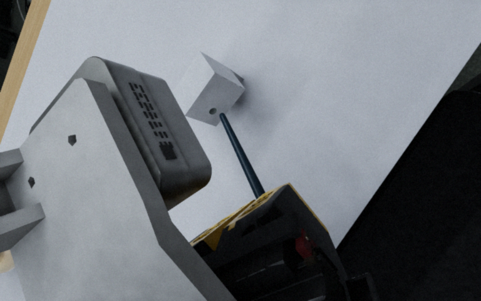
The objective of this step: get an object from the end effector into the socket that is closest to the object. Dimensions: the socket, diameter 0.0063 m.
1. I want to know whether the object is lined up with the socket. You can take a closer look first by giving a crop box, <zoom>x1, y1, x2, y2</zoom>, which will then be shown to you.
<zoom>170, 60, 270, 160</zoom>
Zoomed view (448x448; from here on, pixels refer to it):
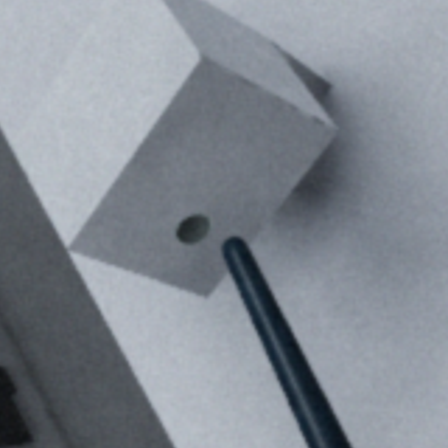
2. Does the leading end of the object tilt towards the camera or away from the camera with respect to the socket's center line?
towards
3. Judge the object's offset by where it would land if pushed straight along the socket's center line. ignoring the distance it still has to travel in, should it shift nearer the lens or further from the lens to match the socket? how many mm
further from the lens, 3 mm
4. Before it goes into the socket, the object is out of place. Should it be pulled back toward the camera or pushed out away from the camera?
Pushed out
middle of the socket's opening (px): (193,229)
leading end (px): (230,240)
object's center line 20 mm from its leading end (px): (277,338)
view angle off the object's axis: 60 deg
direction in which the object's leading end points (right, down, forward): [-0.41, -0.84, 0.36]
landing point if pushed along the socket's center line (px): (209,206)
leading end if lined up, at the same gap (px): (213,263)
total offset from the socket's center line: 5 mm
